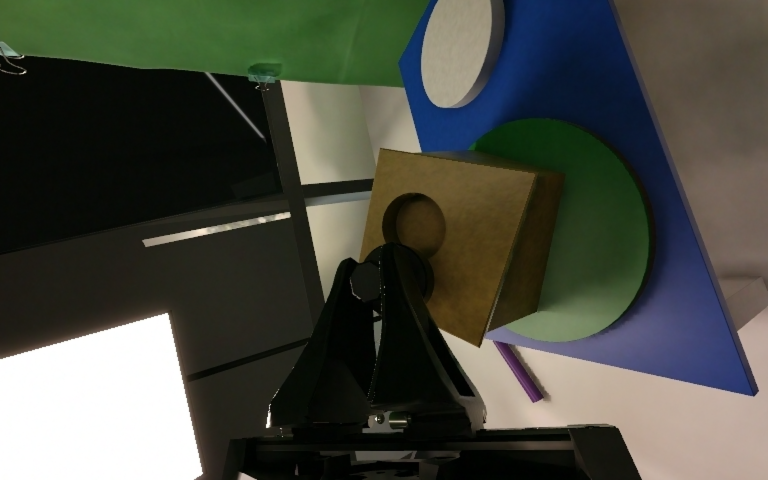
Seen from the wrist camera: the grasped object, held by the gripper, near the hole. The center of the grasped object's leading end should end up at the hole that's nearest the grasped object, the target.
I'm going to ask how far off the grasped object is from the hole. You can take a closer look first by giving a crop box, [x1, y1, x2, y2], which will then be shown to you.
[280, 130, 560, 410]
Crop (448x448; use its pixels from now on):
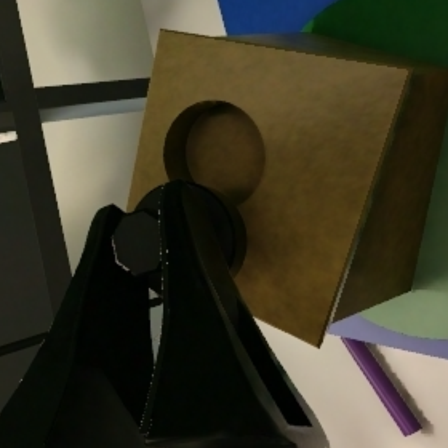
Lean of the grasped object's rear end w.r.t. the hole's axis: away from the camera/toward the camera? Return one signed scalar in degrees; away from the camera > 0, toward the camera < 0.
-9
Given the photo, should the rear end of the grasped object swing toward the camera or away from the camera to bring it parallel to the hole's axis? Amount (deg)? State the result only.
Away, 9°
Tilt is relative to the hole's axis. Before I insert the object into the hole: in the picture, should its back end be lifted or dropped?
Dropped
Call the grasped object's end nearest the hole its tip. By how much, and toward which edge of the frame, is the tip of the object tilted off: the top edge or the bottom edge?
10° toward the bottom edge
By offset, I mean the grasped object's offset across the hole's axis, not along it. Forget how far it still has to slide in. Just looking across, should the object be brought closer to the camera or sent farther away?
closer
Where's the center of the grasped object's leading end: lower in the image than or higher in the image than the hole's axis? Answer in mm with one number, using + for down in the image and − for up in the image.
+28
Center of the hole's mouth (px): [210, 156]
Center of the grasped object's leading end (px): [193, 239]
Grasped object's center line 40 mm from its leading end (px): [143, 242]
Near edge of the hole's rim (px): [261, 136]
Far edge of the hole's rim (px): [166, 174]
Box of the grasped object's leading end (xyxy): [145, 185, 247, 296]
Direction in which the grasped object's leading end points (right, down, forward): [0.43, 0.11, 0.90]
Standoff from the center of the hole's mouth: 6 mm
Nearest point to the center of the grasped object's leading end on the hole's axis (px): [203, 157]
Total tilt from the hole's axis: 14°
